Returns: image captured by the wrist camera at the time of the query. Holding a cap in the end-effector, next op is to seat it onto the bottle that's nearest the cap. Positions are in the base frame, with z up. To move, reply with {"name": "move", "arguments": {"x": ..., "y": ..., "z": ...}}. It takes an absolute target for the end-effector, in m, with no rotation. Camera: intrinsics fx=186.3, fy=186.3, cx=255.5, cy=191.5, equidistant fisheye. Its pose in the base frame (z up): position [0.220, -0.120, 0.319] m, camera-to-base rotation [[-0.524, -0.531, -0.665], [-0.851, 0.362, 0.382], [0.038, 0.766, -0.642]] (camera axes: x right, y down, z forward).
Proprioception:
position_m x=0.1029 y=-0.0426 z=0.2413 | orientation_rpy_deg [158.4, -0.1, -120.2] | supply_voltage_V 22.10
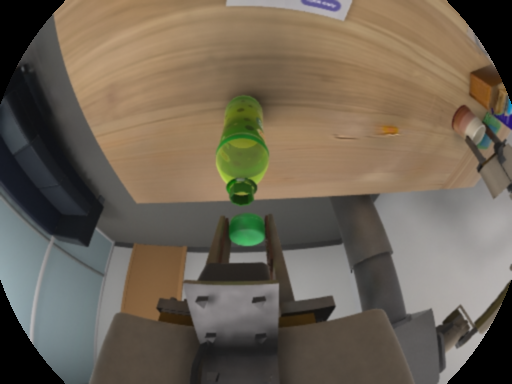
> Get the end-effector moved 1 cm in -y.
{"name": "move", "arguments": {"x": 0.1029, "y": -0.0526, "z": 0.2413}}
